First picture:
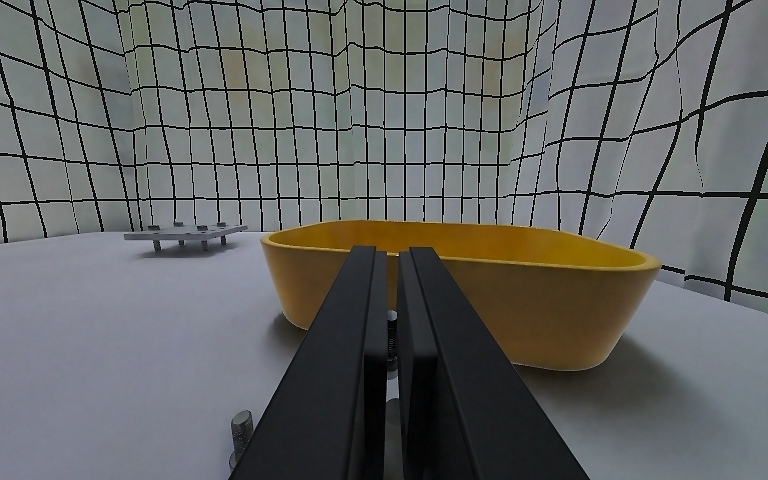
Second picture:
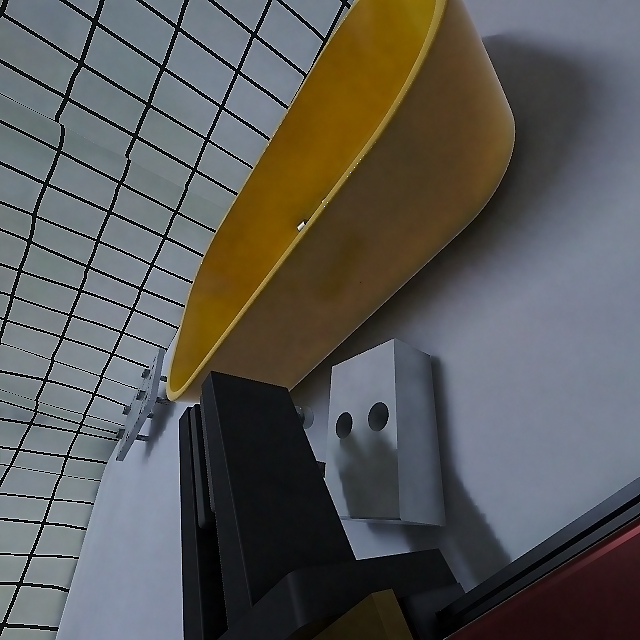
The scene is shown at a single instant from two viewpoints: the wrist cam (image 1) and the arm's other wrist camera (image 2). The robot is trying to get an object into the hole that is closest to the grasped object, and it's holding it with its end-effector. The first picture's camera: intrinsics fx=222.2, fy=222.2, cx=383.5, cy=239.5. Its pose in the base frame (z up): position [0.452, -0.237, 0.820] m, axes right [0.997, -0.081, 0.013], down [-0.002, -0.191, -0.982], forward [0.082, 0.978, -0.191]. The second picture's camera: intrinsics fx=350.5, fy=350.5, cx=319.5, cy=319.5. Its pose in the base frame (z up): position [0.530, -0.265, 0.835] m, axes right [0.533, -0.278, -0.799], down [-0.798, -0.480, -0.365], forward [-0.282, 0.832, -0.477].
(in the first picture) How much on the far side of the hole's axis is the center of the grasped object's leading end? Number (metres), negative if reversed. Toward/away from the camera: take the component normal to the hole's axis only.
0.0021

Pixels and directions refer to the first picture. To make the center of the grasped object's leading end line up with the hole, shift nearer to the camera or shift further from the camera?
nearer

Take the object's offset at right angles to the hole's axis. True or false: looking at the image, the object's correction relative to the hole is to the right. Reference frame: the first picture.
True

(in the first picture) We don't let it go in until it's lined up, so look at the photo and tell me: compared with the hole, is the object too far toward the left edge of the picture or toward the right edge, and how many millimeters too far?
Toward the left edge, 3.4 mm

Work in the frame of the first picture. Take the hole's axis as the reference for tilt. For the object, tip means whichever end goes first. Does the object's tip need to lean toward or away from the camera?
It needs to lean toward the camera.
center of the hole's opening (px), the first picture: (397, 411)
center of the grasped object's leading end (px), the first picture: (388, 367)
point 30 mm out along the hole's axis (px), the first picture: (399, 332)
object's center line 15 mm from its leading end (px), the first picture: (390, 340)
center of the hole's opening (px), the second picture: (343, 425)
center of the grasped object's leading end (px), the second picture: (306, 417)
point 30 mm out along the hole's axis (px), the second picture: (278, 406)
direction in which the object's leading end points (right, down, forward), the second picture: [0.67, 0.17, 0.72]
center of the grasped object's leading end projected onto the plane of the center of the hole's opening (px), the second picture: (337, 426)
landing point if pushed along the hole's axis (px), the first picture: (387, 405)

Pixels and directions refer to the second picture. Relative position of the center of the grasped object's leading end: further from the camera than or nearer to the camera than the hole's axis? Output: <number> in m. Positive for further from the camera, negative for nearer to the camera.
0.0039

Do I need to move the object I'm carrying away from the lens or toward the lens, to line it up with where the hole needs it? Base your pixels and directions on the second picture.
I need to move it toward the lens.

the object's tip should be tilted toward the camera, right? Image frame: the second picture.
yes

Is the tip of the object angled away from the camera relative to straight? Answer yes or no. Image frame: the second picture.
yes

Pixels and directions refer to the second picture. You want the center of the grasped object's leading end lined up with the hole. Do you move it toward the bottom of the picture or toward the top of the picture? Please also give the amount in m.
0.0010 m up
